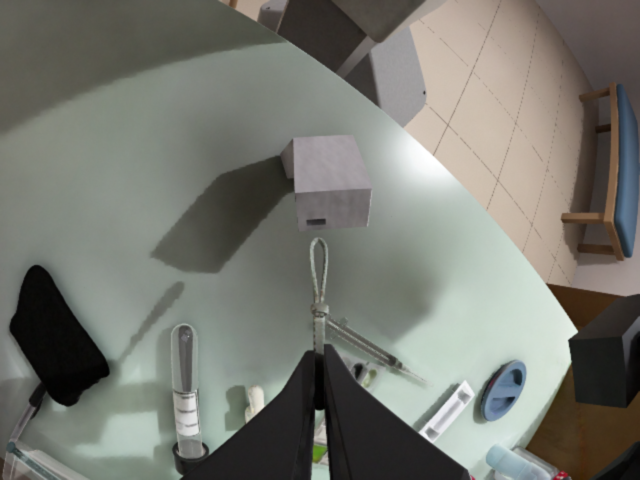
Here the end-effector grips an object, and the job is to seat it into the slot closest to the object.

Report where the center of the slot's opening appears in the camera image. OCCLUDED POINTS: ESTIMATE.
[316, 222]
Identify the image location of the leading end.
[318, 239]
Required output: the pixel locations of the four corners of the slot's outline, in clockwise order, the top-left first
[306, 219], [325, 218], [325, 224], [306, 225]
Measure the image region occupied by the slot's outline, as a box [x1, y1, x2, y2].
[306, 218, 325, 225]
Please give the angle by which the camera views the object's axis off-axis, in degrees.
46
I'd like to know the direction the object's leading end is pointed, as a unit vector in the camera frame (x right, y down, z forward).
[-0.01, -0.72, 0.69]
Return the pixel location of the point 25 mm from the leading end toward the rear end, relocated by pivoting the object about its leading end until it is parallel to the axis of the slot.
[322, 280]
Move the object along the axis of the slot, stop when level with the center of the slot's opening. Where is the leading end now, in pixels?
[317, 229]
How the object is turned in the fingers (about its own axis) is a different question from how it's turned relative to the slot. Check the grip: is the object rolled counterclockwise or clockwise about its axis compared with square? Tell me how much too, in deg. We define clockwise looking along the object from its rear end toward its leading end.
11° clockwise
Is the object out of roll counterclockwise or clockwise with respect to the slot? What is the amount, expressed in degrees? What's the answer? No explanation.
12° clockwise
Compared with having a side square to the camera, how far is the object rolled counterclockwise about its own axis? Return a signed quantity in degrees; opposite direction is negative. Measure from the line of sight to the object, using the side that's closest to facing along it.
-11
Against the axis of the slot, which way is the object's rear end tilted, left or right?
left
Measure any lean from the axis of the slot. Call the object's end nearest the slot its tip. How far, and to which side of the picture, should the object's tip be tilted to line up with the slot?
4° to the left
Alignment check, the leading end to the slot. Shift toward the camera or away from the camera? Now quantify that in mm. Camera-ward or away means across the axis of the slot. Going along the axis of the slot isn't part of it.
5.2 mm toward
